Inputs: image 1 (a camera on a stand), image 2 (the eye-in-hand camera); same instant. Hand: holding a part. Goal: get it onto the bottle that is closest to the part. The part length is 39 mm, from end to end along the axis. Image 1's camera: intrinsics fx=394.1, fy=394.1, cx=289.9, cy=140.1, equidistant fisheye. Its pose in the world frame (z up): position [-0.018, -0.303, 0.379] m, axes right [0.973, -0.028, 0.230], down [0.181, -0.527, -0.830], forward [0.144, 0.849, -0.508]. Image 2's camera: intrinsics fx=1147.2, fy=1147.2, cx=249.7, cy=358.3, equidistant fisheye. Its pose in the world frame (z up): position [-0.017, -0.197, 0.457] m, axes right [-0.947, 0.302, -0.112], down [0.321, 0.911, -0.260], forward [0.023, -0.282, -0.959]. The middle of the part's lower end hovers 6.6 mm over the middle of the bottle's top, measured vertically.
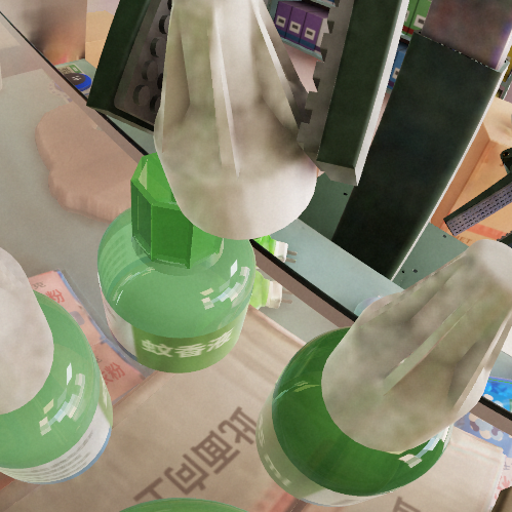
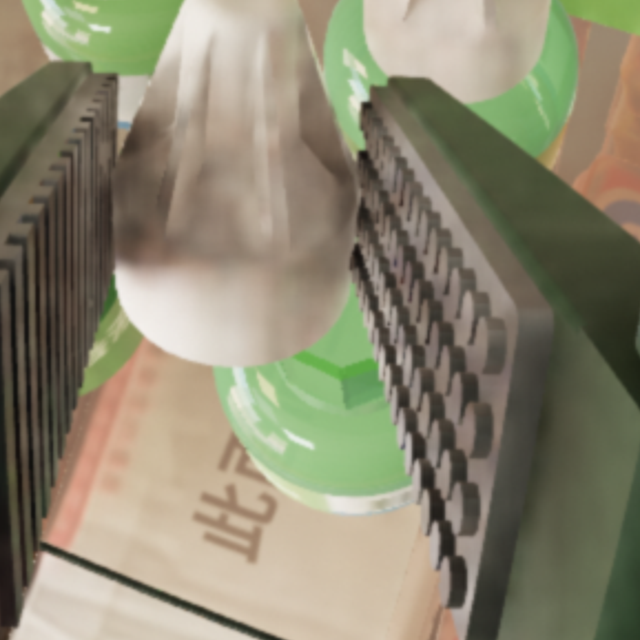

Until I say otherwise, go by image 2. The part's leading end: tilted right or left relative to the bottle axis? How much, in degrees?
left, 12 deg
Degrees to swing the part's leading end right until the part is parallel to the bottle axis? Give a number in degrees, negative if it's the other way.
12
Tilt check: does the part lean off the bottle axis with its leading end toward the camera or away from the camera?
toward
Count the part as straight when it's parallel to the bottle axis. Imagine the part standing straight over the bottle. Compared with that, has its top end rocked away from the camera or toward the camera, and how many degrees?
Away from the camera, 20 degrees.
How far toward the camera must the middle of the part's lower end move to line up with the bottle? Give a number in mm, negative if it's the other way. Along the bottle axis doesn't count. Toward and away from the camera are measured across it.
3.2
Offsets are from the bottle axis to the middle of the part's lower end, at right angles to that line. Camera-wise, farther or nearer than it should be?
Farther
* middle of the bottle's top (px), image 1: [182, 177]
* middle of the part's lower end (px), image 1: [244, 175]
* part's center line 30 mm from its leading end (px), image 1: [221, 42]
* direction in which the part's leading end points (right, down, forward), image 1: [0.01, 0.65, 0.76]
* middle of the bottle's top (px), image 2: [347, 291]
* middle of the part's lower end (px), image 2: [233, 273]
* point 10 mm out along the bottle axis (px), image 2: [344, 263]
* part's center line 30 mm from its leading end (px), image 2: [240, 69]
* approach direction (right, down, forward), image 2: [0.11, 0.26, 0.96]
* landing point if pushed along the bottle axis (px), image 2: [240, 291]
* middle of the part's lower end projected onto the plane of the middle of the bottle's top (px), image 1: [238, 201]
